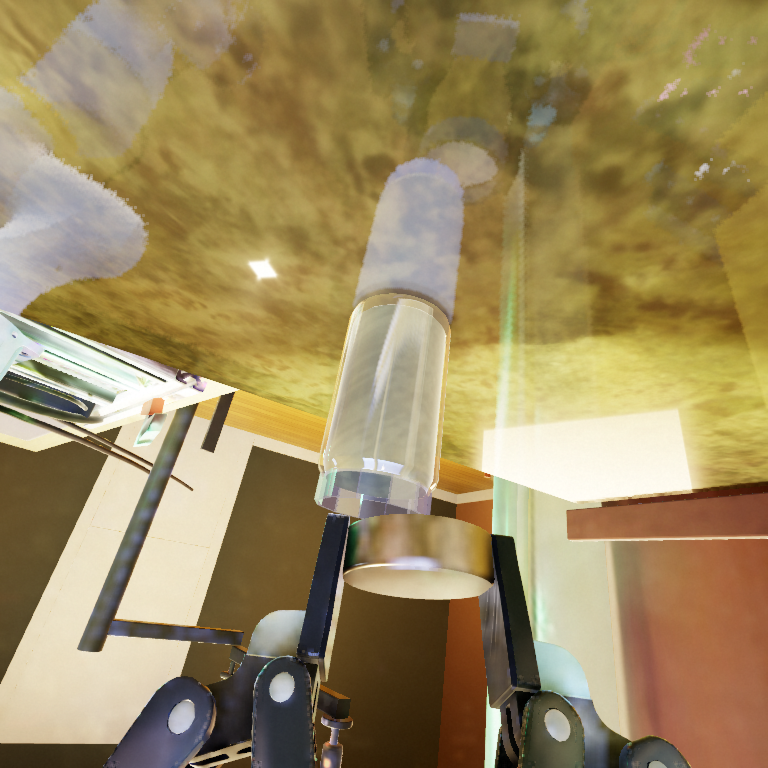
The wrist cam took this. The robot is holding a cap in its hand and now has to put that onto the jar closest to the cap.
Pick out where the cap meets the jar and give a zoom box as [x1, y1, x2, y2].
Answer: [190, 350, 570, 730]
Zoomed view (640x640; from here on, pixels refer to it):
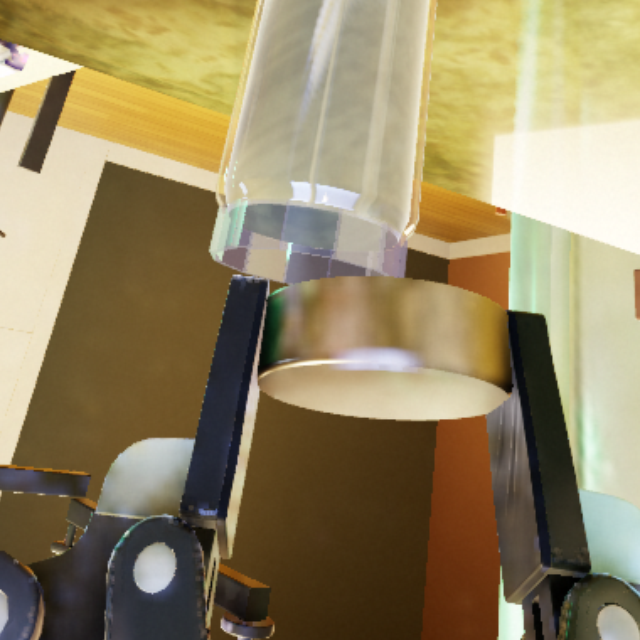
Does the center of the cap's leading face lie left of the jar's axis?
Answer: No
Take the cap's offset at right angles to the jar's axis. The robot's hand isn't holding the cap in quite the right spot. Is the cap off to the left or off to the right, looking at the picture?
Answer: It's off to the right.
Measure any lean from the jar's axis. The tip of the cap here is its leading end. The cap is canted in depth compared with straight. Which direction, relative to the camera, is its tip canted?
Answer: Away from the camera
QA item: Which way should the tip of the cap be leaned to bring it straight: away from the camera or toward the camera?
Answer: The tip should be leaned 11° toward the camera.
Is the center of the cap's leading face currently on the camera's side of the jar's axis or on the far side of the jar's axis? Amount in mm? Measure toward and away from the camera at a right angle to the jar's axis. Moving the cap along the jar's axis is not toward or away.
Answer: Camera's side, 8 mm
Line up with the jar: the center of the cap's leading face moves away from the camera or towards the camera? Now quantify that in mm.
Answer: Away, 8 mm
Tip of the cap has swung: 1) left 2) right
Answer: 1
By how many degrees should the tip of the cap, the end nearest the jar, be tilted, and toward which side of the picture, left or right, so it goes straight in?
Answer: 5° to the right
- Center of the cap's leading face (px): (382,319)
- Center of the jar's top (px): (305,272)
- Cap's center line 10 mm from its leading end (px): (381,378)
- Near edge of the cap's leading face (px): (394,275)
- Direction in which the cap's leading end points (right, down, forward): [0.07, -0.79, 0.61]
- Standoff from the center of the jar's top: 7 mm
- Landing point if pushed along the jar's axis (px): (387,279)
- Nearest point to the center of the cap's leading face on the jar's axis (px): (299,310)
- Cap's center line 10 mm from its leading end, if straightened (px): (376,378)
